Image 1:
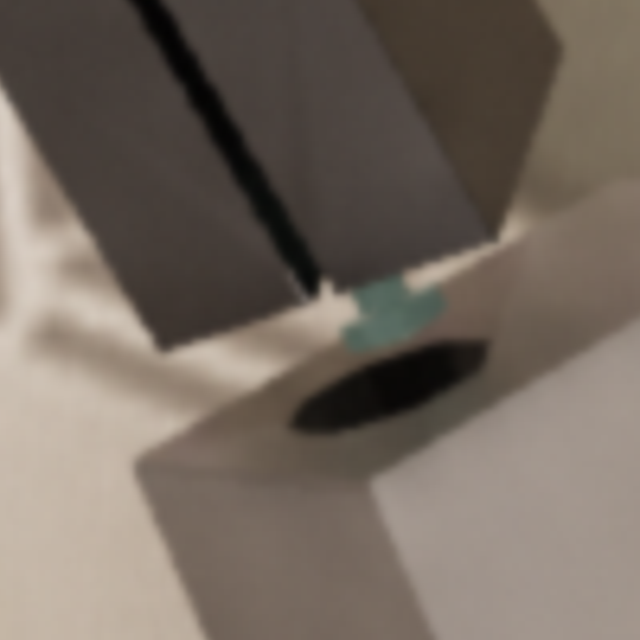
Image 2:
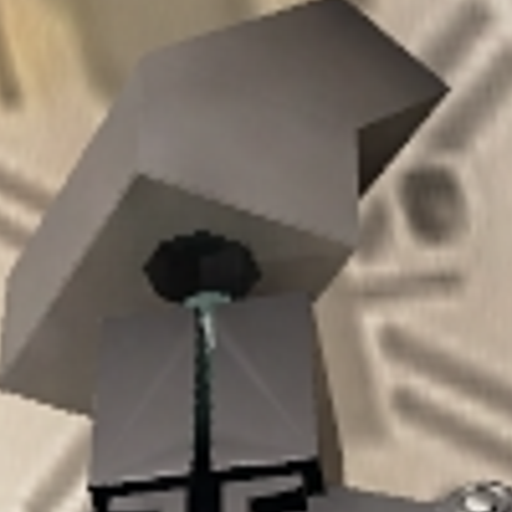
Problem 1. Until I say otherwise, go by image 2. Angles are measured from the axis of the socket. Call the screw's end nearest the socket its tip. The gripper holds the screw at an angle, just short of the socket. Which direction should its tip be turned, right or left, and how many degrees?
Right, 8 degrees
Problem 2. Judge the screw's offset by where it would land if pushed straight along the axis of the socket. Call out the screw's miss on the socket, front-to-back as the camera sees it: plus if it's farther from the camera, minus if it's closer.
+3 mm
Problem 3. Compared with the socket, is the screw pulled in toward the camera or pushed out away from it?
Pushed out
